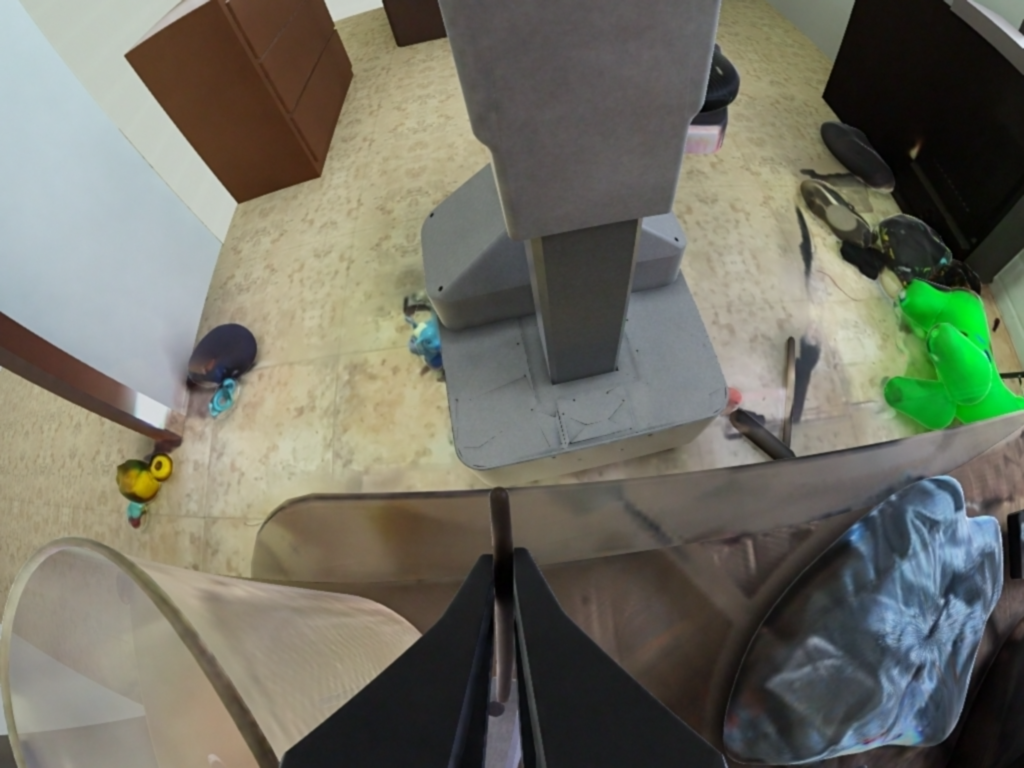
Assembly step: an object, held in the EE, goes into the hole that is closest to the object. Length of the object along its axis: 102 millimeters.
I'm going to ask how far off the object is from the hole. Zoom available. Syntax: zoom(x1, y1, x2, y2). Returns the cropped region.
zoom(440, 650, 540, 750)
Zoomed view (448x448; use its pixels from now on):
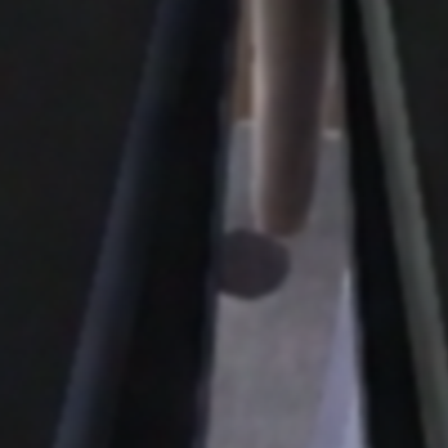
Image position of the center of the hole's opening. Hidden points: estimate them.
(246, 263)
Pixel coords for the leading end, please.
(284, 223)
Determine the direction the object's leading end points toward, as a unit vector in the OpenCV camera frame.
[0.00, 0.91, 0.42]
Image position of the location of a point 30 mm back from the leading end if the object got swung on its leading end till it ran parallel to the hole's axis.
(255, 43)
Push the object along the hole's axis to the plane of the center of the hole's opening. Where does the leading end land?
(285, 230)
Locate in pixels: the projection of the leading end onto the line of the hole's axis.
(244, 256)
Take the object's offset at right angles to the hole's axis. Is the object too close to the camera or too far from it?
Too far
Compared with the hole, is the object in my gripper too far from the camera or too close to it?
It's too far from the camera.
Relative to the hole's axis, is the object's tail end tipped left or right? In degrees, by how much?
Right, 3.0°
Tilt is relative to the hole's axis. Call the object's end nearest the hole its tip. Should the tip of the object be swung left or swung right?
It should be swung right.
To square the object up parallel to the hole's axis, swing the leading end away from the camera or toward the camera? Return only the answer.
Toward
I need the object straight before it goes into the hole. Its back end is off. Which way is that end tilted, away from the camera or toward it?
Toward the camera.
